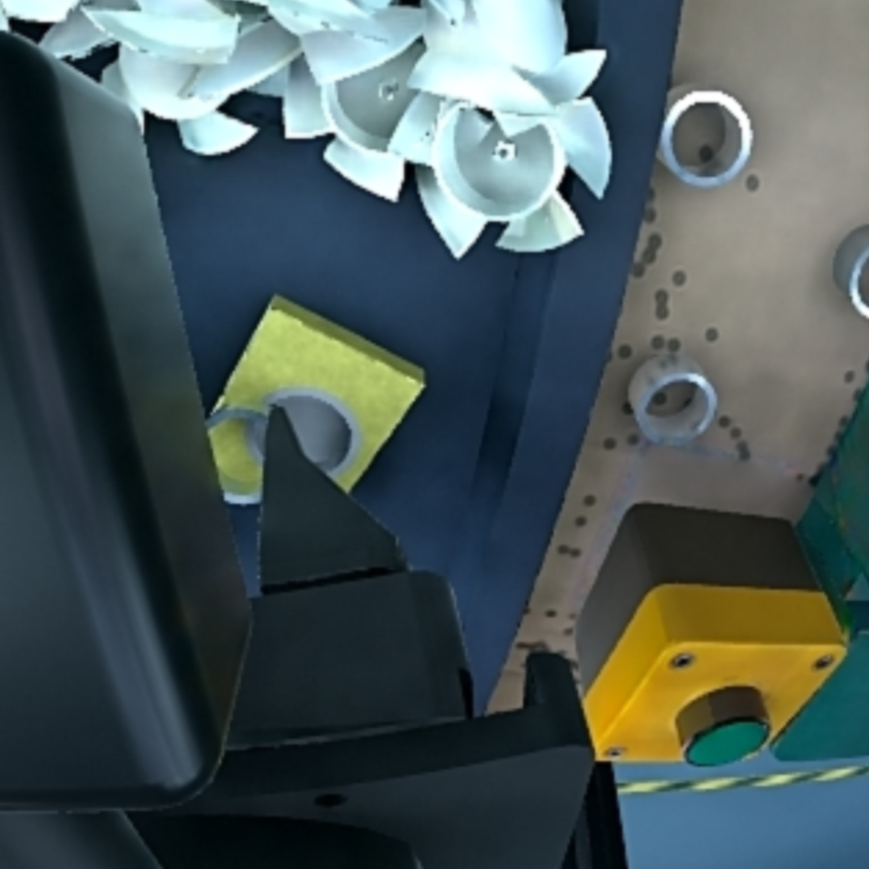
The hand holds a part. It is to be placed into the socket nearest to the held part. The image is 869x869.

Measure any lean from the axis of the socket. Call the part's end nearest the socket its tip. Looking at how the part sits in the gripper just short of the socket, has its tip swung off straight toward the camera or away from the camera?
Its tip has swung 20.0° away from the camera.
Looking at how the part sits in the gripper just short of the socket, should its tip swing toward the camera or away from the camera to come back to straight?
Its tip should swing 20.0° toward the camera.
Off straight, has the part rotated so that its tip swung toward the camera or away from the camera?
Away from the camera
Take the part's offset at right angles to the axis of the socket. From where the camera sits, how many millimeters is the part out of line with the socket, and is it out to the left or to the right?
13 mm, to the left
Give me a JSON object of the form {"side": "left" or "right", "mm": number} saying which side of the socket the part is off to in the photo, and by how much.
{"side": "left", "mm": 13}
